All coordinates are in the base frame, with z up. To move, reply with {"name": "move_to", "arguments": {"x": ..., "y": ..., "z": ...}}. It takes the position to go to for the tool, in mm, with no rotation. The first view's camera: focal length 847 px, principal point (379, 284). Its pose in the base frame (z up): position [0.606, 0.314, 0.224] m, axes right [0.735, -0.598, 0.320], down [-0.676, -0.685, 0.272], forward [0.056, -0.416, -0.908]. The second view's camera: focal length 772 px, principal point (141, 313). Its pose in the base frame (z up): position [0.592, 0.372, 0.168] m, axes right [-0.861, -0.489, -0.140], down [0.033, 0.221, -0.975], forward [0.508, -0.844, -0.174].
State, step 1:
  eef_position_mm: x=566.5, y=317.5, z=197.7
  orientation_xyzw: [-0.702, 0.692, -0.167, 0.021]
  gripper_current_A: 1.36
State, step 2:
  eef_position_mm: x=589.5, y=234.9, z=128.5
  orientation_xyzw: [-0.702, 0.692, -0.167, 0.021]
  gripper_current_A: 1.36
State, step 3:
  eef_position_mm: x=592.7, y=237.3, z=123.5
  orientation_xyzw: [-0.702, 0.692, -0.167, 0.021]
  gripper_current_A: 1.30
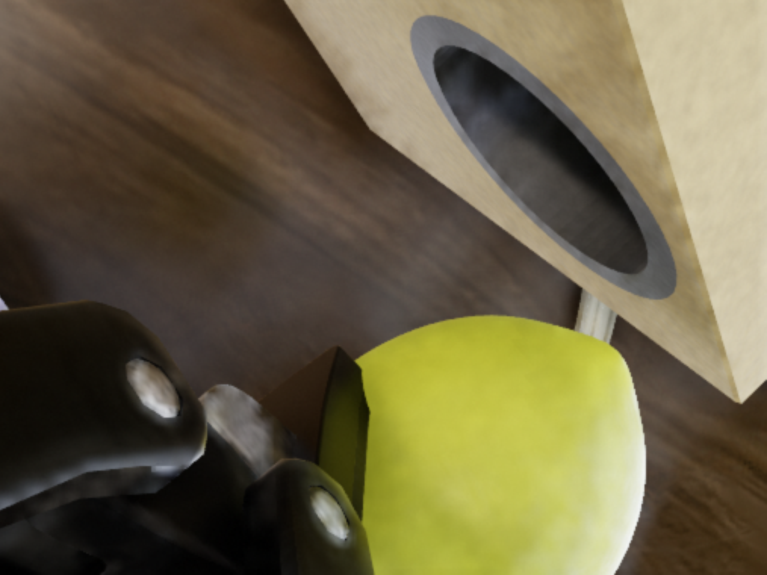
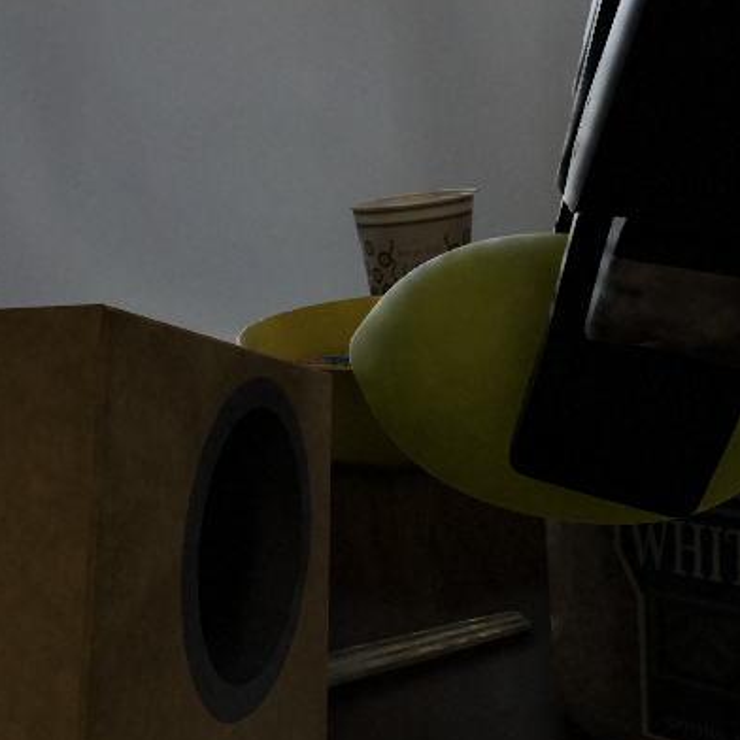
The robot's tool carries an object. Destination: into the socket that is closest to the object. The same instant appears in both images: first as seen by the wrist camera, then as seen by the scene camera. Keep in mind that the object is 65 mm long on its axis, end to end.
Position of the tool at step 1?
x=566.5, y=317.5, z=197.7
